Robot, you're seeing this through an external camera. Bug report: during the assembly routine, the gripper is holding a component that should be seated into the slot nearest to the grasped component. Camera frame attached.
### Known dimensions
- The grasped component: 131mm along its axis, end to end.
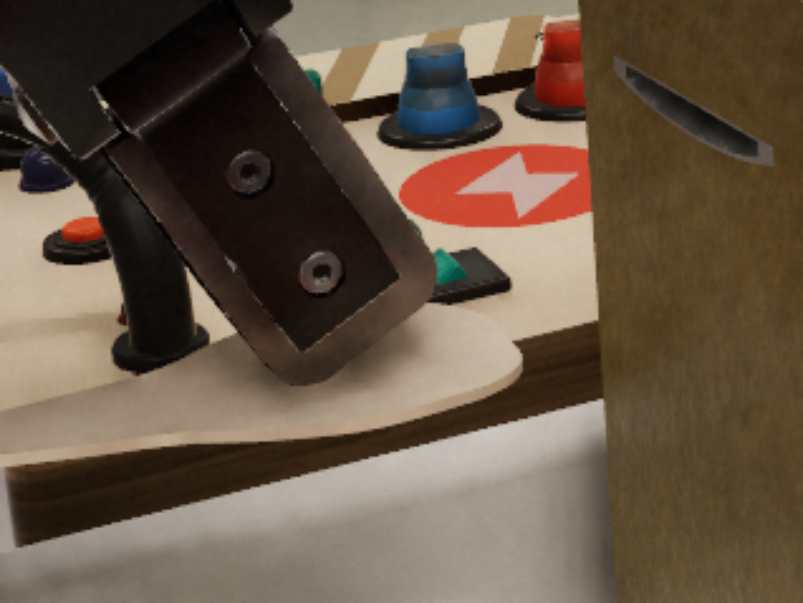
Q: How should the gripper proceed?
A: Tilt the component's rear end 4° down in the image and 3° towards the camera, pivoting on its leading end. Shift the component 20.1 mm up in the image and 20.8 mm towards the camera. Then slide it straight in.
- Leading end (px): (507, 342)
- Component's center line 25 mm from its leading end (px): (292, 379)
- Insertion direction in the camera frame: [0.87, -0.17, 0.47]
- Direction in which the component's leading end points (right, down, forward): [0.90, -0.11, 0.42]
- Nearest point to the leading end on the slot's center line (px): (530, 151)
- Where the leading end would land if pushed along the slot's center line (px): (658, 303)
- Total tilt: 5°
